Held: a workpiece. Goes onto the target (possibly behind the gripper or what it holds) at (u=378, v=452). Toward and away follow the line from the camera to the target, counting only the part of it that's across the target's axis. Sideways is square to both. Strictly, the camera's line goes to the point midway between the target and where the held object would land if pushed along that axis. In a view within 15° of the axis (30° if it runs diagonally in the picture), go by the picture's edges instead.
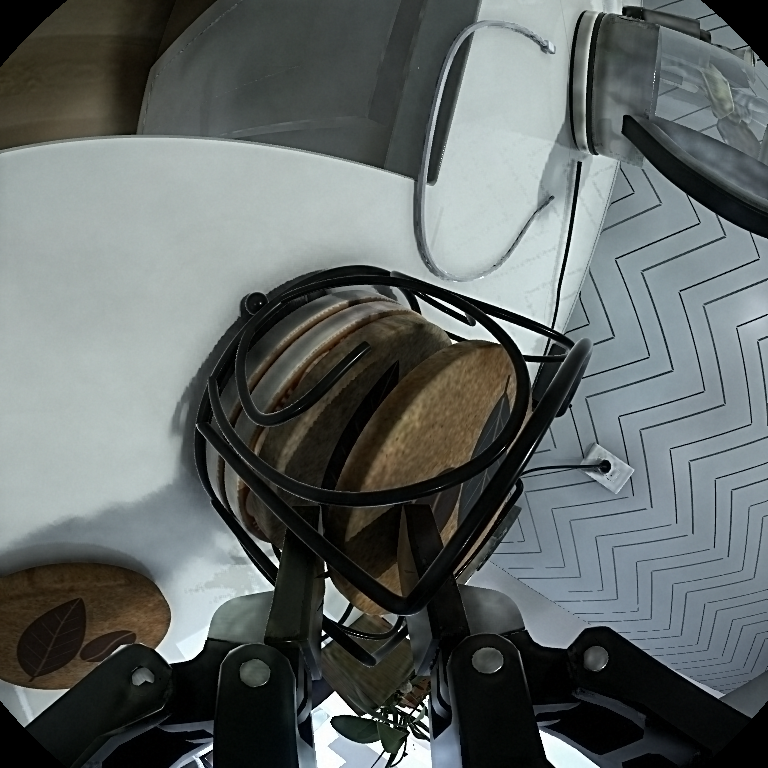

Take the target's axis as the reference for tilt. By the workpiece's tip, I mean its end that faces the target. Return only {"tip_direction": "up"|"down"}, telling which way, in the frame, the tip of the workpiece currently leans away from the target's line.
{"tip_direction": "down"}
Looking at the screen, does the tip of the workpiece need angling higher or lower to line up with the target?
Higher
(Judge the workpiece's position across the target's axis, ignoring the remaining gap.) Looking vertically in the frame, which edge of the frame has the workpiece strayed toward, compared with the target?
The top edge
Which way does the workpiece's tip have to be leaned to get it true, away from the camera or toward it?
Toward
